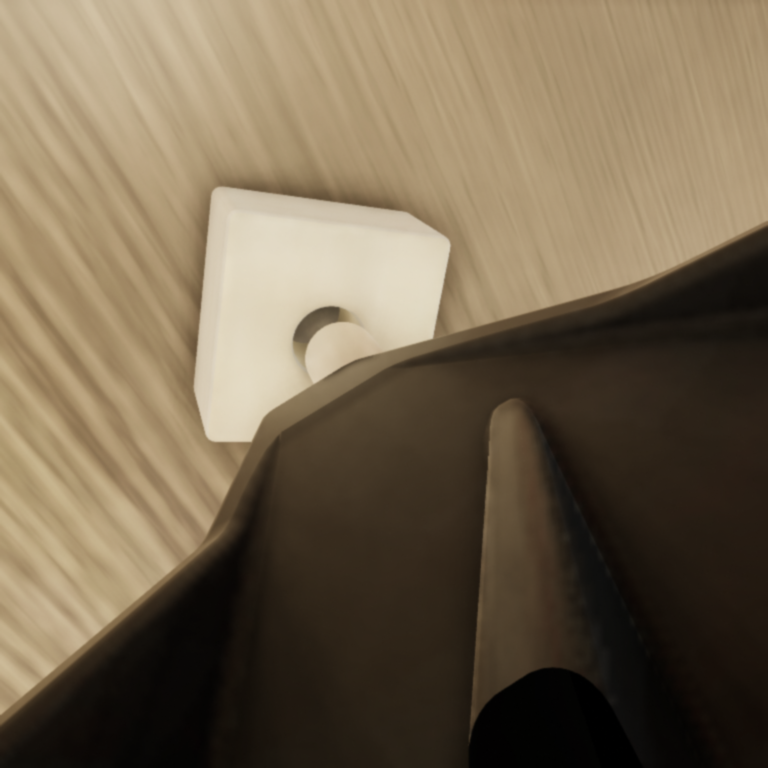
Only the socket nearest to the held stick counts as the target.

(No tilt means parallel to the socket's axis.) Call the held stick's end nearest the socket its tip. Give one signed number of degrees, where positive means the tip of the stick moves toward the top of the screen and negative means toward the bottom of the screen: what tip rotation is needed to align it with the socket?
4

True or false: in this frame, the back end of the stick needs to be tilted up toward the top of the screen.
False

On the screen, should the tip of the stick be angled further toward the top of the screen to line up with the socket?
Yes

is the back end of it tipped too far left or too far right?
left
